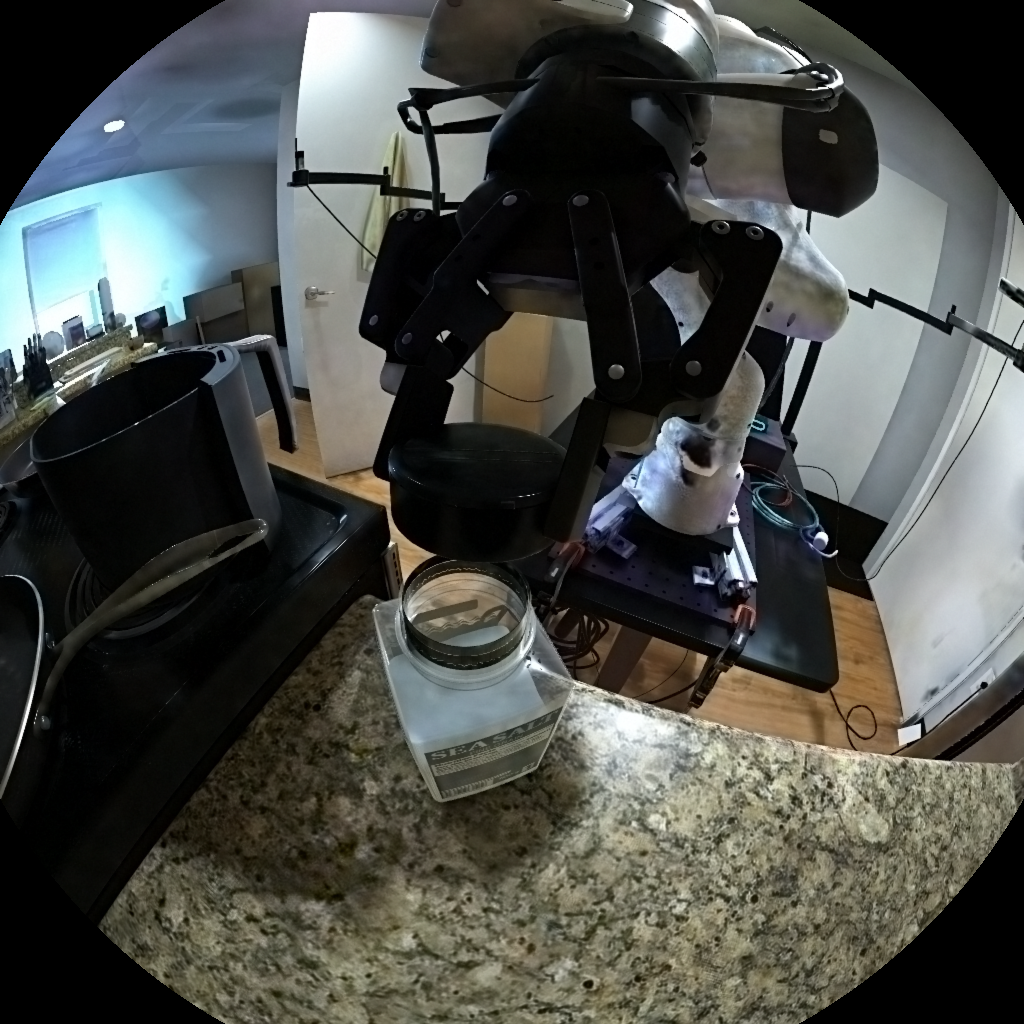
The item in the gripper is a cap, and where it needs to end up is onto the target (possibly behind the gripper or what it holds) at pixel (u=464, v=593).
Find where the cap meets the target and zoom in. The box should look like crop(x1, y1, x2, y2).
crop(310, 340, 650, 680)
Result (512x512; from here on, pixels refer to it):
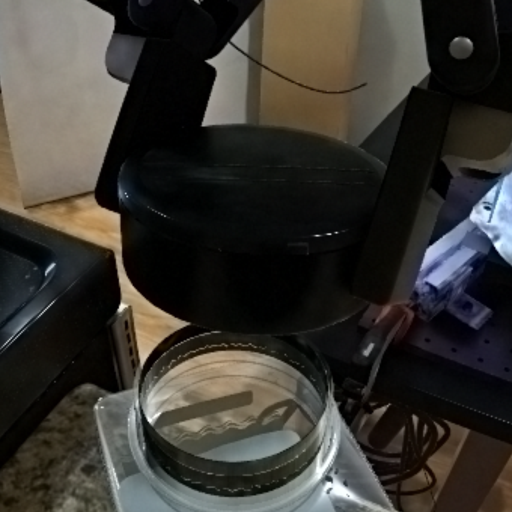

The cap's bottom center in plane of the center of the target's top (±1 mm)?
no

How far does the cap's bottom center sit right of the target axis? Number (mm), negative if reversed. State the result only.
4.6

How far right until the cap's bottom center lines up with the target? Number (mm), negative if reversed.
-4.6

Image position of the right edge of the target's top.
[334, 381]

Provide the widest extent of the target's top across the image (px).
200 px

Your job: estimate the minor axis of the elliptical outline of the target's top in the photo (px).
154 px

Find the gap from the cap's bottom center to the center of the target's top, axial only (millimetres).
35.2 mm

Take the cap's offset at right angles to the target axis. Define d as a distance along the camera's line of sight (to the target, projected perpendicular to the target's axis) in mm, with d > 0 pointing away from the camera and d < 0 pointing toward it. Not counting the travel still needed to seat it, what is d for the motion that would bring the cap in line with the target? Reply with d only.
-4.8

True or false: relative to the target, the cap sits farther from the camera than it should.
True

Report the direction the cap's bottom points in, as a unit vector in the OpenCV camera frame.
[-0.10, 0.85, 0.52]

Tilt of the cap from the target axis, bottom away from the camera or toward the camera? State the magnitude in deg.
toward, 6°

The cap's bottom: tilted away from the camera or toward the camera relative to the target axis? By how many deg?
toward, 6°

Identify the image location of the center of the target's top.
[233, 381]

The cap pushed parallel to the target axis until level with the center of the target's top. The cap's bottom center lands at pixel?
[252, 367]

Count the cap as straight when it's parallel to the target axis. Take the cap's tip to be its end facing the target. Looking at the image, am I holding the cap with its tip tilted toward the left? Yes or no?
Yes

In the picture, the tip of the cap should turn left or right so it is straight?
right

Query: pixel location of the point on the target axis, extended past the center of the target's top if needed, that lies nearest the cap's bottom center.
[232, 268]
